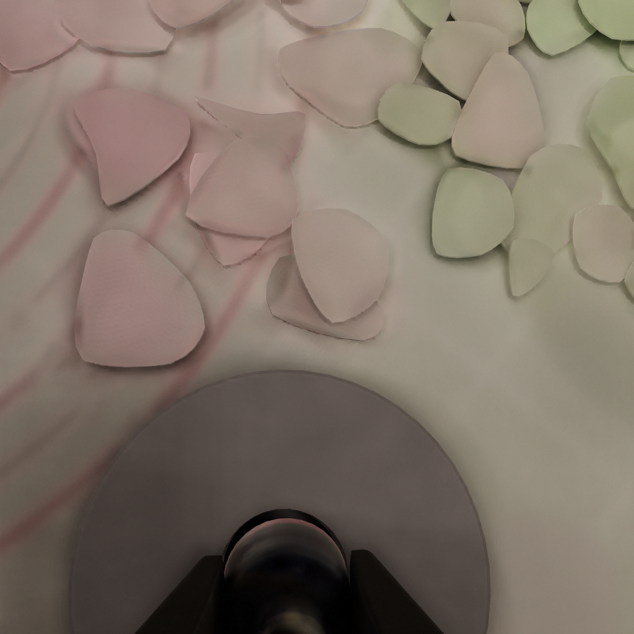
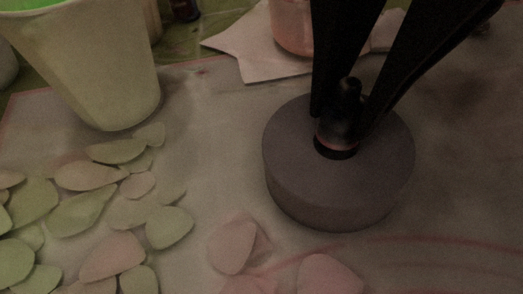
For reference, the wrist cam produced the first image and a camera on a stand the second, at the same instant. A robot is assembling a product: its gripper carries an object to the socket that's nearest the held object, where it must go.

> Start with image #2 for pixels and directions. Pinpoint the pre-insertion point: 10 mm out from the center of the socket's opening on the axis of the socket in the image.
(338, 128)
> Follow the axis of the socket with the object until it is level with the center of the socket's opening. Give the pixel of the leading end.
(336, 140)
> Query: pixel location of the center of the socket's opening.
(336, 141)
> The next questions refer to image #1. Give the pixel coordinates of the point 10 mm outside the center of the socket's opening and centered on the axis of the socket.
(284, 582)
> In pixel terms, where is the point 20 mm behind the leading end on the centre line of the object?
(288, 623)
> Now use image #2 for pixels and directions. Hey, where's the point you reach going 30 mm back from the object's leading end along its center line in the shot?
(350, 83)
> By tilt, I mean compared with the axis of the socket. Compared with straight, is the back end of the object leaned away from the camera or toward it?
Away from the camera
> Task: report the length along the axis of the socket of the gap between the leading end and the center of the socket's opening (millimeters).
3.6 mm
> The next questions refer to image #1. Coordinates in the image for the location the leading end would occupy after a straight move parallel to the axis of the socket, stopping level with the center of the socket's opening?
(285, 578)
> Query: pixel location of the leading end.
(285, 580)
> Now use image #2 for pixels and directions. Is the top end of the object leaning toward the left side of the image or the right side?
Right side
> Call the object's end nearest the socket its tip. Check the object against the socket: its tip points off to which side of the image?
Left
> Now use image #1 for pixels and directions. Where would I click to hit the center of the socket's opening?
(283, 576)
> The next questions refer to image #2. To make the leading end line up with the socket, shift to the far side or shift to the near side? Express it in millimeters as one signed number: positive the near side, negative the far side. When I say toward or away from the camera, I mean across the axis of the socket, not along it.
0.4
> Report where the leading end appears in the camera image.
(337, 136)
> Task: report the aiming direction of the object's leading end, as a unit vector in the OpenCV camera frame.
[-0.05, 0.72, 0.69]
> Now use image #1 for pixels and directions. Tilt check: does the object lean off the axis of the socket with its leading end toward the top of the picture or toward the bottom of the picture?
Up
